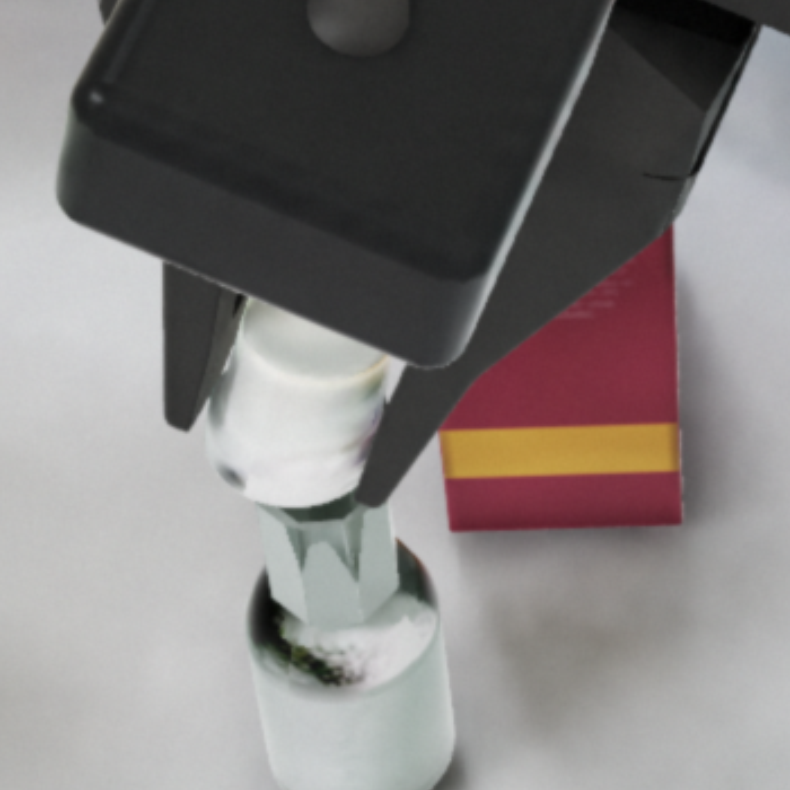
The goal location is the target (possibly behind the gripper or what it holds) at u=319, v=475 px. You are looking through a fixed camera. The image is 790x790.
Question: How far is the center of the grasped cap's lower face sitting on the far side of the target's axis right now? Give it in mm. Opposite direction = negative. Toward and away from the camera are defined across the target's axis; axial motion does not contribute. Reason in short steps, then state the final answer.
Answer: Bottom at (292, 438), target at (319, 475)
Gap along the axis ≈ 5.8 mm
Pushed straight on, it lands at (296, 463)
Its miss has a component of 15.4 px farther from the camera
Scale that way ≈ 6.73 px/mm
Offset = 15.4 / 6.73 = 2.3 mm
So: +2.3

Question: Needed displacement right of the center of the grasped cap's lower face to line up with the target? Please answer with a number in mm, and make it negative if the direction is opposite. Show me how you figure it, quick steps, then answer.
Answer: Bottom at (292, 438), target at (319, 475)
Gap along the axis ≈ 5.8 mm
Pushed straight on, it lands at (296, 463)
Its miss has a component of 21.4 px left
Scale that way ≈ 7.99 px/mm
Offset = 21.4 / 7.99 = 2.7 mm
So: +2.7

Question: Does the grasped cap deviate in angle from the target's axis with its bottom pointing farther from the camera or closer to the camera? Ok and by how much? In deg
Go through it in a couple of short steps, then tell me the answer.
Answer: Bottom at (292, 438)
20 mm back along its center line: (312, 359)
If it were straight, that would be at (277, 349)
The difference has a component of 13.1 px closer to the camera
At about 6.87 px/mm, that's 13.1 / 6.87 = 1.9 mm
Its upper end leans asin(1.9 / 20) = 5° that way, so its bottom points farther from the camera
So: Farther, 5°

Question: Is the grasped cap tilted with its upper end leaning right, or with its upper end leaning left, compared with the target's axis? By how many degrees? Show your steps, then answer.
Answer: Bottom at (292, 438)
20 mm back along its center line: (312, 359)
If it were straight, that would be at (277, 349)
The difference has a component of 32.3 px right
At about 8.3 px/mm, that's 32.3 / 8.3 = 3.9 mm
Its upper end leans asin(3.9 / 20) = 11° that way, so its bottom points left
So: Right, 11°

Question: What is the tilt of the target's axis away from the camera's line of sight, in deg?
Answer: 32°

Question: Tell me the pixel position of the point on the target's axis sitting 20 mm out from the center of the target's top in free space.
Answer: (306, 388)

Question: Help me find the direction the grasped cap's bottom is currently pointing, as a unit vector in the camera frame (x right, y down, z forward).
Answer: [-0.17, 0.51, 0.84]
